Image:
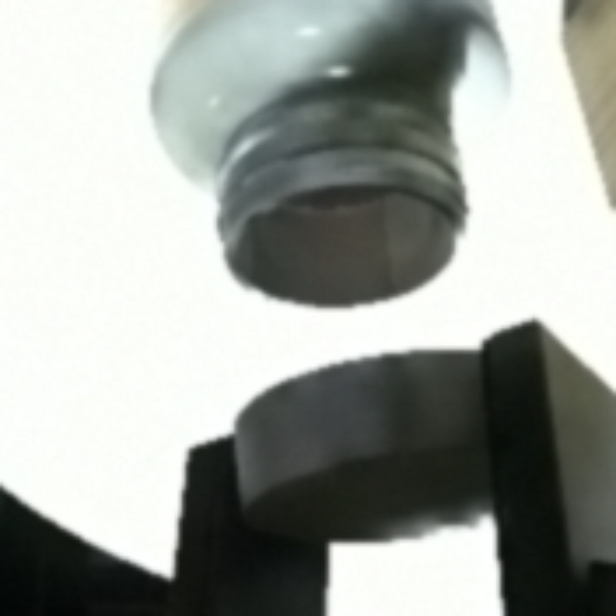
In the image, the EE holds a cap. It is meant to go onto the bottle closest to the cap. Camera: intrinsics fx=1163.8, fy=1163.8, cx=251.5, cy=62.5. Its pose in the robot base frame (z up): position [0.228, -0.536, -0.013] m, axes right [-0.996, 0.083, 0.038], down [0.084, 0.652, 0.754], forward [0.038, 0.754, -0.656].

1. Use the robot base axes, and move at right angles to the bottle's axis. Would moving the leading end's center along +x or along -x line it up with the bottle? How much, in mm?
4.0 mm +x
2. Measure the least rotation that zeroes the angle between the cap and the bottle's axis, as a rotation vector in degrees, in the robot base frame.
[6, 2, 0]
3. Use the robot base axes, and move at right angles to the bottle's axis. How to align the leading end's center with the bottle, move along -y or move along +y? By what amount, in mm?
6.9 mm +y
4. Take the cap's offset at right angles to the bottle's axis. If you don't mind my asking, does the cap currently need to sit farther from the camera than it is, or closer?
farther
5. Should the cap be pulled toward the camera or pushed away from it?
pushed
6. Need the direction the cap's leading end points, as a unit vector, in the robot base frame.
[0.04, -0.10, -0.99]
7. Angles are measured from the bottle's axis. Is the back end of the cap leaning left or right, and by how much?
Right, 2°
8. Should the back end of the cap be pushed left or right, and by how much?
Left, 2°
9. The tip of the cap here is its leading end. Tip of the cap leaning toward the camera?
Yes
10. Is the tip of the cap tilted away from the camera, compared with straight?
No
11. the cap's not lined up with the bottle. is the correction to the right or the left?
to the left
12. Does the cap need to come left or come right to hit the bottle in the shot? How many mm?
Left, 4.3 mm
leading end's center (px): x=397, y=410
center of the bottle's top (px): x=345, y=253
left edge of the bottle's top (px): x=224, y=265
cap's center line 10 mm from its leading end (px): x=410, y=495
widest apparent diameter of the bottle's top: 245 px
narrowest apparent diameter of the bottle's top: 129 px
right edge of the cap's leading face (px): x=562, y=389
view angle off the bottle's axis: 59 degrees
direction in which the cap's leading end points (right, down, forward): [-0.09, -0.81, 0.57]
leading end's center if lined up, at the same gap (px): x=365, y=436
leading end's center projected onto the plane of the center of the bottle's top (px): x=373, y=224
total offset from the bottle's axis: 7.9 mm
